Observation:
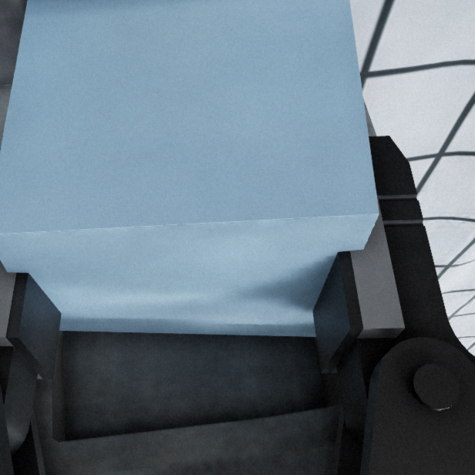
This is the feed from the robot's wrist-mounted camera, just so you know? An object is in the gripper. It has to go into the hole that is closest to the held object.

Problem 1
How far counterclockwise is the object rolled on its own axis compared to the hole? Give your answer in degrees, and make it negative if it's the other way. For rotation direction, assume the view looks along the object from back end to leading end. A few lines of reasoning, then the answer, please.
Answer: Across its leading end, its midline runs from [58, 204] to [312, 209]
Matched to the hole, that would run from [57, 221] to [310, 193]
So it's rolled about 8° clockwise
Answer: -8
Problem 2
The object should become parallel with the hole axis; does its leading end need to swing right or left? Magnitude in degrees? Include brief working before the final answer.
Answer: Leading end at [184, 207]
30 mm back along its center line: [184, 124]
If it were straight, that would be at [186, 114]
The difference has a component of 1.5 px left
At about 6.28 px/mm, that's 1.5 / 6.28 = 0.2 mm
Its back end leans asin(0.2 / 30) = 0° that way
Answer: 0°
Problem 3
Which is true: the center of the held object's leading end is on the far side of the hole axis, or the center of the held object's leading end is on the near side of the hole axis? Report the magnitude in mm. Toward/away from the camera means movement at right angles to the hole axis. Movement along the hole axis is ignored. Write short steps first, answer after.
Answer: Leading end at [184, 207], hole at [183, 283]
Gap along the axis ≈ 4.6 mm
Pushed straight in, it lands at [184, 218]
Its miss has a component of 65.7 px to the far side
Scale that way ≈ 4.53 px/mm
Offset = 65.7 / 4.53 = 14.5 mm
Answer: far side, 14.5 mm
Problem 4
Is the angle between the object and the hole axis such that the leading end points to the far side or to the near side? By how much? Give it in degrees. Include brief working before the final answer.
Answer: Leading end at [184, 207]
30 mm back along its center line: [184, 124]
If it were straight, that would be at [186, 114]
The difference has a component of 9.7 px to the near side
At about 5.01 px/mm, that's 9.7 / 5.01 = 1.9 mm
Its back end leans asin(1.9 / 30) = 4° that way, so its leading end points to the far side
Answer: far side, 4°
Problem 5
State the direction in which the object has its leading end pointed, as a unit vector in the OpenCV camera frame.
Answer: [0.03, 0.47, 0.88]
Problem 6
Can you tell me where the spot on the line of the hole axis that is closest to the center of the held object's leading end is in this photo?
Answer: [183, 274]
